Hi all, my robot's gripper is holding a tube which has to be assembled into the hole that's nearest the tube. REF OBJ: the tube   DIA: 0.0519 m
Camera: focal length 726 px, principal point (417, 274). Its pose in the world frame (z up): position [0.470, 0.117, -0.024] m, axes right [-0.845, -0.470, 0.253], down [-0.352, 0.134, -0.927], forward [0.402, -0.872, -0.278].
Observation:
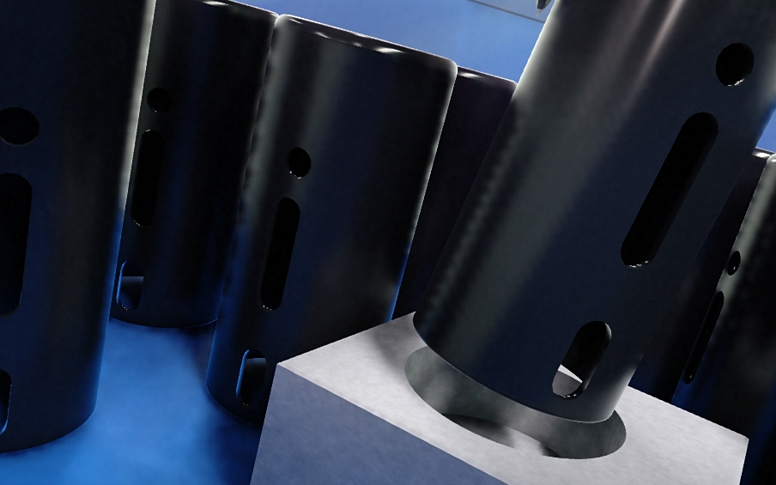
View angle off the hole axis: 67 degrees
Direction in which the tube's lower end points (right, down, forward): [-0.40, 0.89, 0.22]
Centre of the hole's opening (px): (514, 393)
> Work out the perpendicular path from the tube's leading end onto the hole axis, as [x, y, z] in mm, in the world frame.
[-2.8, -1.8, 0.0]
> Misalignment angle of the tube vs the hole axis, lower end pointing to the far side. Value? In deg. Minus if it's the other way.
-5
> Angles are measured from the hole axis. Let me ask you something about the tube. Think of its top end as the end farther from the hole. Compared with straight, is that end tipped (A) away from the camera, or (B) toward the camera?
A
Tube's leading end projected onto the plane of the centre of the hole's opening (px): (501, 391)
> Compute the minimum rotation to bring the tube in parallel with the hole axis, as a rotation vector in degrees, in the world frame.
[-6, 6, 0]
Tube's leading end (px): (510, 363)
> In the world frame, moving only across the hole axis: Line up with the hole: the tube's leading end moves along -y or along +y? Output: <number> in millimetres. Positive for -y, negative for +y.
+1.8
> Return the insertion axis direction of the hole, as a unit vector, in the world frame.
[0.00, 0.00, -1.00]
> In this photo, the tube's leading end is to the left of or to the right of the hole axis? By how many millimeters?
3.2 mm left
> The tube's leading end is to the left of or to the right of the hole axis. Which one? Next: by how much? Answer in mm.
3.2 mm left
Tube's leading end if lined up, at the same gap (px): (523, 366)
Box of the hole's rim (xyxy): [404, 343, 625, 459]
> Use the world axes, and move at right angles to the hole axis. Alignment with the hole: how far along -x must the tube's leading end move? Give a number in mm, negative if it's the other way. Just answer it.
+2.8
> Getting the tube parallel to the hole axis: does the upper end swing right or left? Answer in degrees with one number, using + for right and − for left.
-8
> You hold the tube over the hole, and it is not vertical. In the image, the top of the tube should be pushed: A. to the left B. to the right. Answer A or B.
A
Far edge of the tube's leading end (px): (518, 338)
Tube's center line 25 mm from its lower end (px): (555, 270)
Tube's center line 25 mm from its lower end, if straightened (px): (541, 266)
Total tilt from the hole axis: 9 degrees
